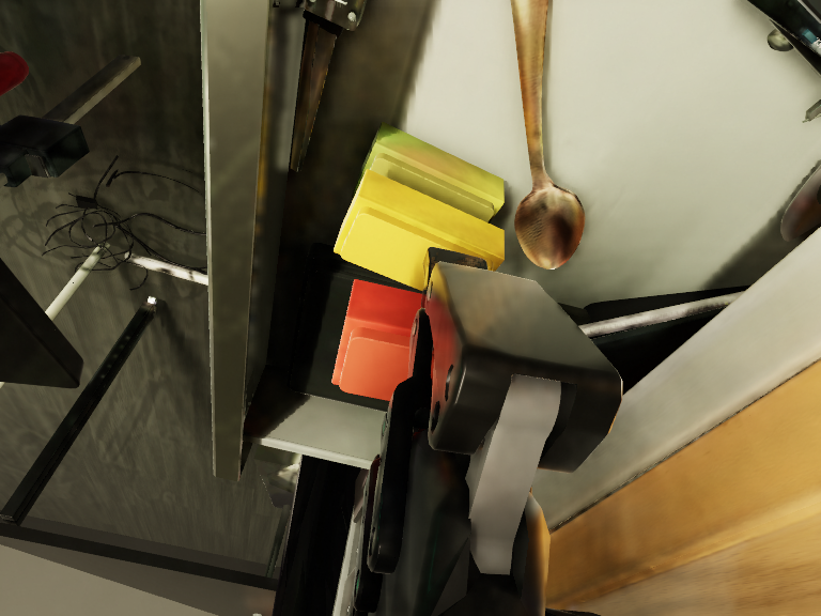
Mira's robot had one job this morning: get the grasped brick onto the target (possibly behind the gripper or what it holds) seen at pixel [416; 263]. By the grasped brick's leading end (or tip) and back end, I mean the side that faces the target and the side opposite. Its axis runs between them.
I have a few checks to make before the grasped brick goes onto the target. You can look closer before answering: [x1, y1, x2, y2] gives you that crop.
[230, 80, 570, 420]
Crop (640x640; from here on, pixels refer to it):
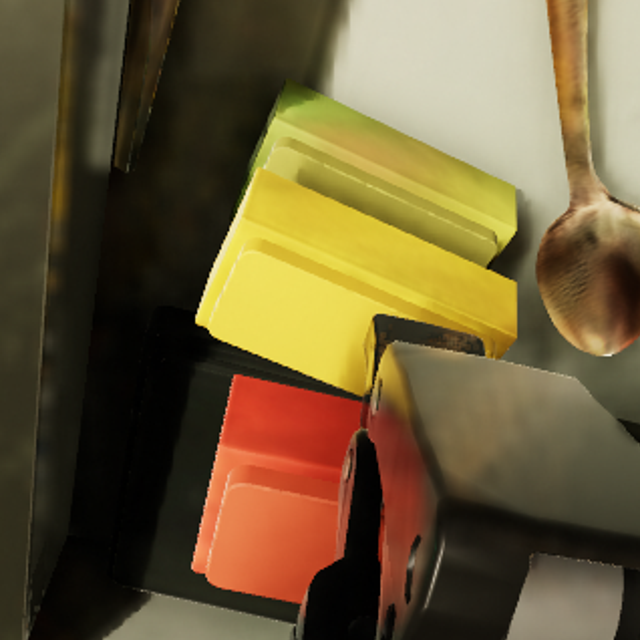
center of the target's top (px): [350, 345]
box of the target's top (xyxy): [202, 245, 503, 430]
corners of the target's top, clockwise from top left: [244, 245], [503, 355], [440, 430], [202, 335]
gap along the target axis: 35.2 mm
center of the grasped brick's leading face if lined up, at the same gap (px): [330, 471]
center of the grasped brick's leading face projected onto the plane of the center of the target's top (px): [400, 346]

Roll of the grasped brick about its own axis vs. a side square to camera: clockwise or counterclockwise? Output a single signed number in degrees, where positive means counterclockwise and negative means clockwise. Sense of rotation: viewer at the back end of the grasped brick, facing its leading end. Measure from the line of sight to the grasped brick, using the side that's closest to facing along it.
-15

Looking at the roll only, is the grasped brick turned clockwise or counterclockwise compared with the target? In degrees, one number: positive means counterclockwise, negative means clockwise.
11

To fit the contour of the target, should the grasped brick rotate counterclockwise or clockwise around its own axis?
clockwise

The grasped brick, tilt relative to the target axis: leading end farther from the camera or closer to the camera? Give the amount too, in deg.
7° farther

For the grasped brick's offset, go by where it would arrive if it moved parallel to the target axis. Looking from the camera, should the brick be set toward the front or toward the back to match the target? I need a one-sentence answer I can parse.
It should be set toward the back.

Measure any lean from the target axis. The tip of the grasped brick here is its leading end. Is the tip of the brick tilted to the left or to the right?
The tip is tilted to the left.
